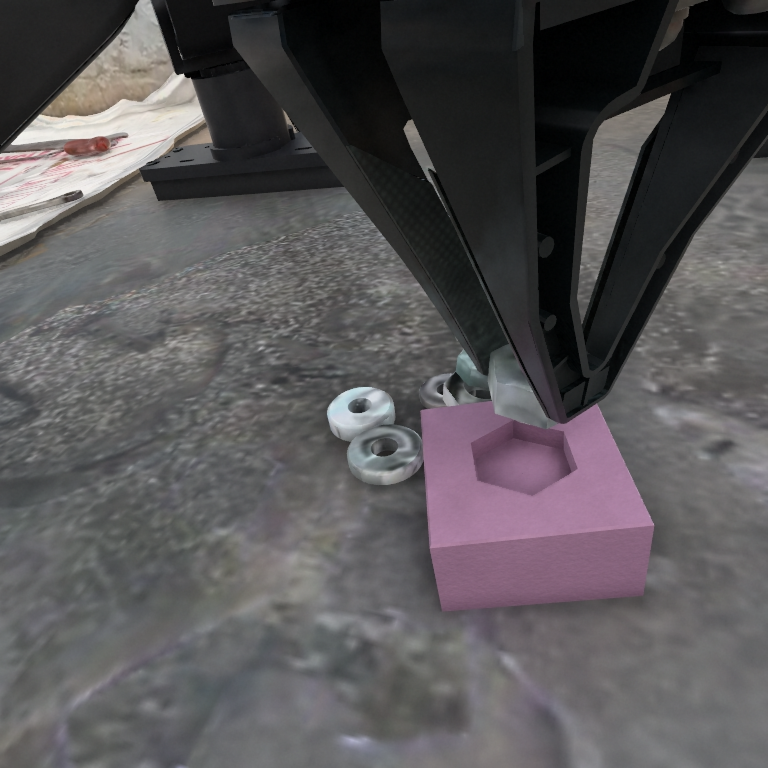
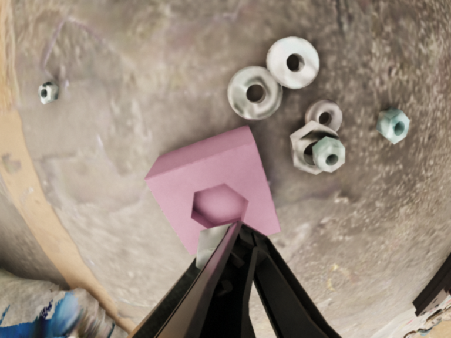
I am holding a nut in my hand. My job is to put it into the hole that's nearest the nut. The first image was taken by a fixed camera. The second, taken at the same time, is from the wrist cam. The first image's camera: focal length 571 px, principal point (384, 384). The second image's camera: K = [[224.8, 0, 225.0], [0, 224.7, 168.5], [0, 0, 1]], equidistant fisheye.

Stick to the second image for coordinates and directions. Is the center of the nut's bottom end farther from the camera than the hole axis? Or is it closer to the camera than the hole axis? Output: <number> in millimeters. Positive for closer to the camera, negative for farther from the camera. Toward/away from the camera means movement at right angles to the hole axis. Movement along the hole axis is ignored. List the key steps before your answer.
The second image: leading end at (225, 242), hole at (219, 209)
The first image: leading end at (534, 397), hole at (521, 455)
Let g be the gap along the axis, d the offset away from the second image's camera, and s the offset to the right in the second image
s ≈ 2.3 mm
In the second image it looks 11.6 mm out along the axis: 0.59 g + 0.81 d - 0.02 s = 11.6
In the first image it looks 12.4 mm out along the axis: 0.72 g - 0.14 d + 0.68 s = 12.4
Solving: g = 15.6 mm, d = 3.0 mm
Answer: -3.0
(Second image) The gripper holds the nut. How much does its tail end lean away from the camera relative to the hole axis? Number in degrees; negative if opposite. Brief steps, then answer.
If it were straight, the nut would be seen about 45° from end-on
It's seen about 51° from end-on
Its tail end leans 51 - 45 = 6° farther from the camera, so its leading end points closer to the camera
Answer: 6
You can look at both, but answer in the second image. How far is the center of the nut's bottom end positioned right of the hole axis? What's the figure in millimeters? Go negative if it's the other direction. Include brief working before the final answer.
Leading end at (225, 242), hole at (219, 209)
Gap along the axis ≈ 15.6 mm
Pushed straight in, it lands at (224, 215)
Its miss has a component of 5.6 px right
Scale that way ≈ 2.46 px/mm
Offset = 5.6 / 2.46 = 2.3 mm
Answer: 2.3
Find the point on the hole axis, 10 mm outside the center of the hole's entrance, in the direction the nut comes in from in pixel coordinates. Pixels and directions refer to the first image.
(520, 422)
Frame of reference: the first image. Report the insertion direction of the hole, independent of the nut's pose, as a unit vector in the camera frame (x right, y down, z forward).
[0.17, 0.80, 0.58]
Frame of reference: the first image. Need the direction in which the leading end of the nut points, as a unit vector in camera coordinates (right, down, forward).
[0.06, 0.78, 0.62]
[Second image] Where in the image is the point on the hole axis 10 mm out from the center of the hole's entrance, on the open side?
(218, 225)
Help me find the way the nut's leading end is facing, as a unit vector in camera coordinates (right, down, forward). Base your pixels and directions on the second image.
[-0.01, -0.54, 0.84]
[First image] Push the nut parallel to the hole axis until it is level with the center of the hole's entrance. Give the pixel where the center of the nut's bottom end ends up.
(536, 450)
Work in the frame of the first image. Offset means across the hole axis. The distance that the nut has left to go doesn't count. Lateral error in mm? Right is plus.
3.3 mm
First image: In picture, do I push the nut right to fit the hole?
No
